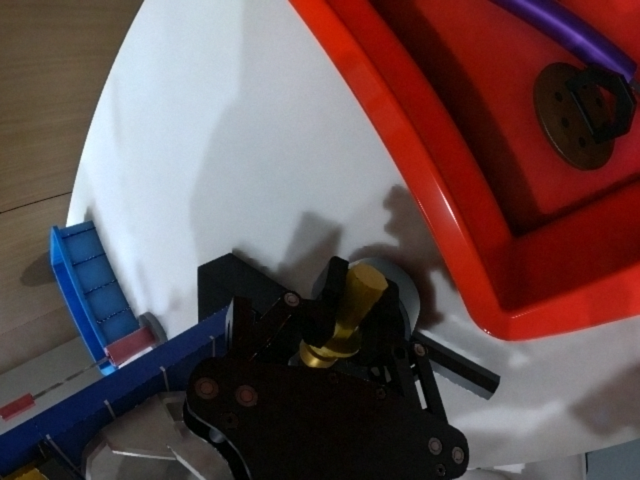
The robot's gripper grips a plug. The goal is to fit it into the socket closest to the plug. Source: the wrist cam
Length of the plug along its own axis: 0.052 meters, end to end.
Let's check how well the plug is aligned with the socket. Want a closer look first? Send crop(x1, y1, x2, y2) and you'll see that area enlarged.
crop(230, 240, 410, 420)
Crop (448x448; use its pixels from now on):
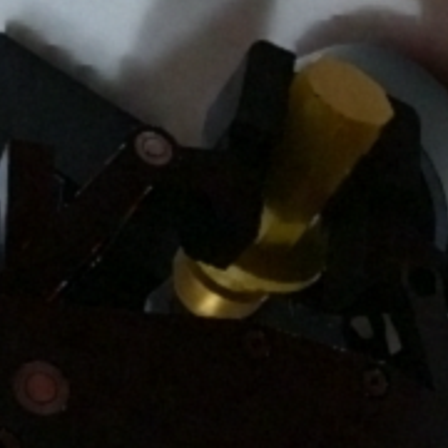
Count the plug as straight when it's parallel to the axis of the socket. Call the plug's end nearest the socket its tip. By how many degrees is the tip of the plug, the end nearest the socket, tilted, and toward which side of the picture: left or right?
13° to the left
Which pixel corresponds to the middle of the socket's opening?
[225, 319]
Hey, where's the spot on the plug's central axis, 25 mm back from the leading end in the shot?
[270, 205]
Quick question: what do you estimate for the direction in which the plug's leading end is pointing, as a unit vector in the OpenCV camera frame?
[-0.42, 0.78, 0.46]
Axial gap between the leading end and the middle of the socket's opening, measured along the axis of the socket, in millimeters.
7.7 mm
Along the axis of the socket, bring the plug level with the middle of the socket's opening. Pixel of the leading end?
[202, 315]
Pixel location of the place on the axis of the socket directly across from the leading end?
[233, 294]
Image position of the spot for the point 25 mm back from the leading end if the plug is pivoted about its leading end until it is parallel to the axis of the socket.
[239, 195]
